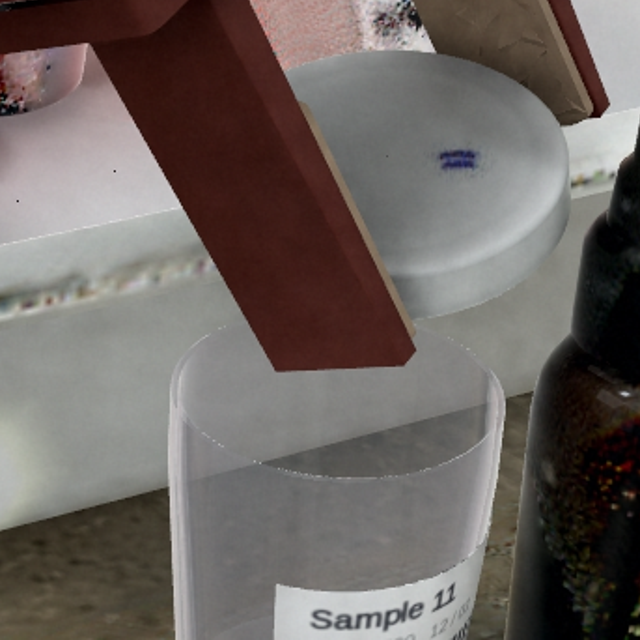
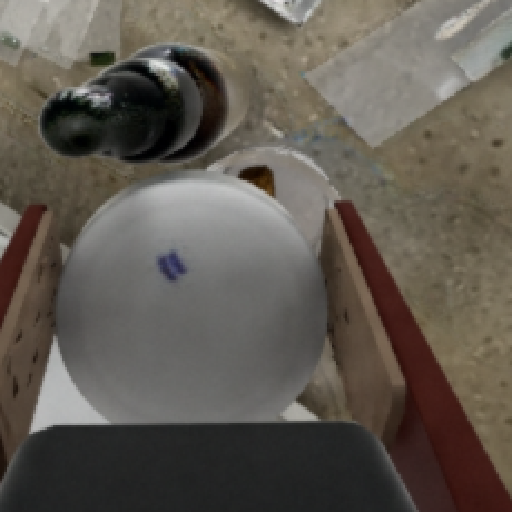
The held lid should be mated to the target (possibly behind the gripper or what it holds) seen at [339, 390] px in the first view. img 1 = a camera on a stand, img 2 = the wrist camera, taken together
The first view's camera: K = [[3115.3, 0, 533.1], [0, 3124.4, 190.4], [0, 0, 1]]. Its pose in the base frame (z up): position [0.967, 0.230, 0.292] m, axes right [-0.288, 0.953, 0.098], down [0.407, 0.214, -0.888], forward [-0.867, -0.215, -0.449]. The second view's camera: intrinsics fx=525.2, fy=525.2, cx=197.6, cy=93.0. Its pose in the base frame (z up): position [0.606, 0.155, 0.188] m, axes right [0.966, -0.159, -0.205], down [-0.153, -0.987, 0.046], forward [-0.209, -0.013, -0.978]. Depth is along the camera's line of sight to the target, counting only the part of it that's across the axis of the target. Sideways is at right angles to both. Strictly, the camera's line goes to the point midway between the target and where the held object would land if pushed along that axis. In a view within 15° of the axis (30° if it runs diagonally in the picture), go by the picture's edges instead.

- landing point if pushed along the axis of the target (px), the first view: (373, 359)
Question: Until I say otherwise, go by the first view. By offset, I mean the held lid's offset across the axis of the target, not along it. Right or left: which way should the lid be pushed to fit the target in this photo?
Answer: It should be pushed to the left.
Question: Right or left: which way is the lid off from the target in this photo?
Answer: It's off to the right.
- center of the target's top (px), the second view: (256, 255)
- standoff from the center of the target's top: 2.67 cm
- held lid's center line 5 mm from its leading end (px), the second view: (192, 307)
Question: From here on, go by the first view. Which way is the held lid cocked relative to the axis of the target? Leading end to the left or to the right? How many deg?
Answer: 6° right
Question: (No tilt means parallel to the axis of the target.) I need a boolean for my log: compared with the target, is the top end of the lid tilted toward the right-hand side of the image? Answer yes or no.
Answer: no
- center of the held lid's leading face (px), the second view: (191, 296)
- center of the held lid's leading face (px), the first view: (387, 202)
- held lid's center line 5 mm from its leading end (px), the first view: (386, 176)
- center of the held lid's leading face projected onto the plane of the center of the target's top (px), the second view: (213, 253)
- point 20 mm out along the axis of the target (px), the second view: (247, 287)
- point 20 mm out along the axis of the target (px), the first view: (348, 271)
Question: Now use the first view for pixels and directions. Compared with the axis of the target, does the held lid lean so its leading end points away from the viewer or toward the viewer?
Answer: away
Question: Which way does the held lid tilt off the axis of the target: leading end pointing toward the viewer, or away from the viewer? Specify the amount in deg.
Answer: 12° away
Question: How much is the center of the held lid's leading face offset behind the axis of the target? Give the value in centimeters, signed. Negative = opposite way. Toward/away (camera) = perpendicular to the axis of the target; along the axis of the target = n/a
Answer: 0.99
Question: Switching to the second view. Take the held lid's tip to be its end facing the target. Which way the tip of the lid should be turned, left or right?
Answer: It should be turned to the right.
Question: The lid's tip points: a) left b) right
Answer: a
